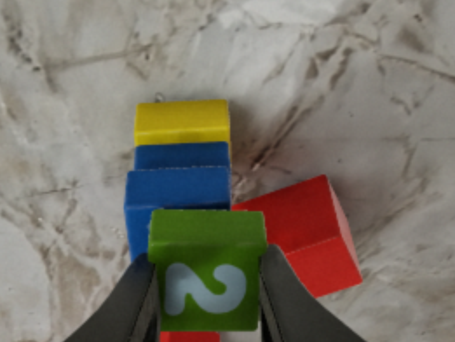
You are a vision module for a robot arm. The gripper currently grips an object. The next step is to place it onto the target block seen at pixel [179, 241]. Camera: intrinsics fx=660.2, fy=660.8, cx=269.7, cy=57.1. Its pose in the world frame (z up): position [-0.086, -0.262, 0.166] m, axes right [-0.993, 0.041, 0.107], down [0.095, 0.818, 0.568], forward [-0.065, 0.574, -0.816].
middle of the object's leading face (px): [205, 252]
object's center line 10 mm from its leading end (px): [205, 278]
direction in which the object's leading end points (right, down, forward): [-0.09, -0.40, 0.91]
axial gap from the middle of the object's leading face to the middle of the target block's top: 4.8 mm
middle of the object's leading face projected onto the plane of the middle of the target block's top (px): [205, 238]
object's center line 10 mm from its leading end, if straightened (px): [206, 284]
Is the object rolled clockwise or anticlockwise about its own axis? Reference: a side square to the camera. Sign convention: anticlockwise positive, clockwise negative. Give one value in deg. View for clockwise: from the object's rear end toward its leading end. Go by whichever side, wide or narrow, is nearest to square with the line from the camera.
-3
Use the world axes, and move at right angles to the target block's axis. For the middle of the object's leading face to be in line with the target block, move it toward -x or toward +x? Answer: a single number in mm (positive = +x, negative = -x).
6.9
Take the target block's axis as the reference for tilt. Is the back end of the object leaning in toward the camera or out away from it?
toward
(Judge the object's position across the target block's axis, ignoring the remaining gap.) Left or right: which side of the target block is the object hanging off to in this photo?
right
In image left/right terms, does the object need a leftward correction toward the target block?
Yes
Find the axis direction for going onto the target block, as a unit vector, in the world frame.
[0.00, 0.00, -1.00]
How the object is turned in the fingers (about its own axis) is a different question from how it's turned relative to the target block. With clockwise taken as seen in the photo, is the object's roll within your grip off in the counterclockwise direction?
No
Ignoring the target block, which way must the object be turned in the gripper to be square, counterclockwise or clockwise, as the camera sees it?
It must be turned counterclockwise in the gripper.
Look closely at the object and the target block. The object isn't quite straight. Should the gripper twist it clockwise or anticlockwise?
anticlockwise
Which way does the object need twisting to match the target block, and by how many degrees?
Counterclockwise, 5°
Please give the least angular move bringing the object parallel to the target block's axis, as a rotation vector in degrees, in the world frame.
[-11, 0, 0]
